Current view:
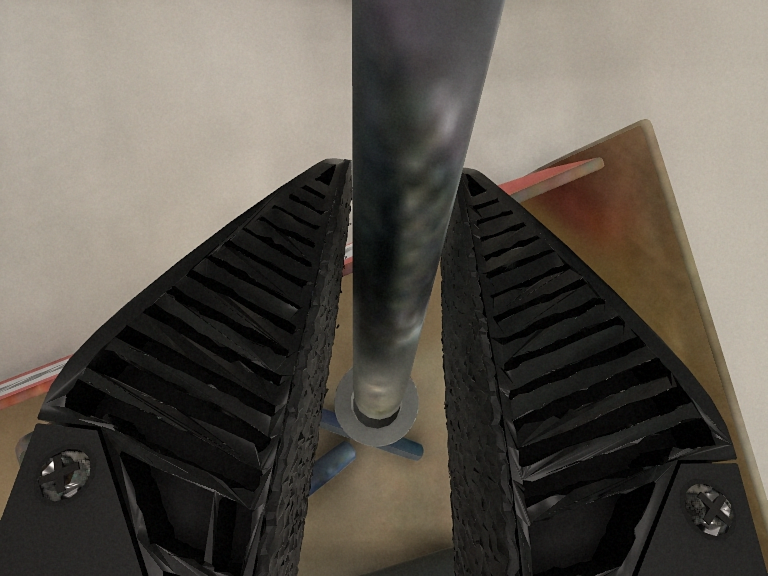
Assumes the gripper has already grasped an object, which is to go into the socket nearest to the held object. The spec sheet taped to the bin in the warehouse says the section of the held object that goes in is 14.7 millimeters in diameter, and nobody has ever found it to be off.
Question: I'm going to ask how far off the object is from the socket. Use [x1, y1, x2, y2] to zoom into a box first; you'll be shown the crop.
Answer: [270, 320, 470, 520]
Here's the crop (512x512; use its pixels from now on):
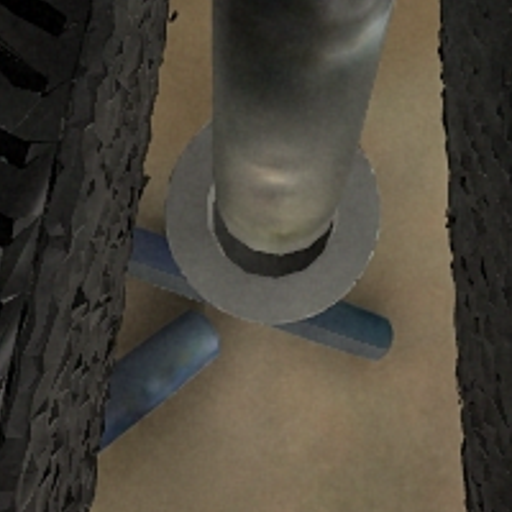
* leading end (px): [276, 198]
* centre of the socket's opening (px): [272, 208]
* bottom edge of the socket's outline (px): [272, 278]
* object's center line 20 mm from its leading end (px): [286, 119]
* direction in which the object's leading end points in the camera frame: [-0.06, 0.59, 0.81]
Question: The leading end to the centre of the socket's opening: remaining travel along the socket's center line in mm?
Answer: Hard to tell when looking along the axis: roughly 4 to 18 mm. A side view would settle it.
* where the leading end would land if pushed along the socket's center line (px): [276, 205]
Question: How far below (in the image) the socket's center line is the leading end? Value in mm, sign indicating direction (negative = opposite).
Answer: -0.4
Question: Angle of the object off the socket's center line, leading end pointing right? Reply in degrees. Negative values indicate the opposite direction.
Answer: -3
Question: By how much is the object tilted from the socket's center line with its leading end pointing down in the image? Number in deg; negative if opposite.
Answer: +17
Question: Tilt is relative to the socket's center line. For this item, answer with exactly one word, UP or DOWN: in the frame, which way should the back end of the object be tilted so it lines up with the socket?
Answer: DOWN
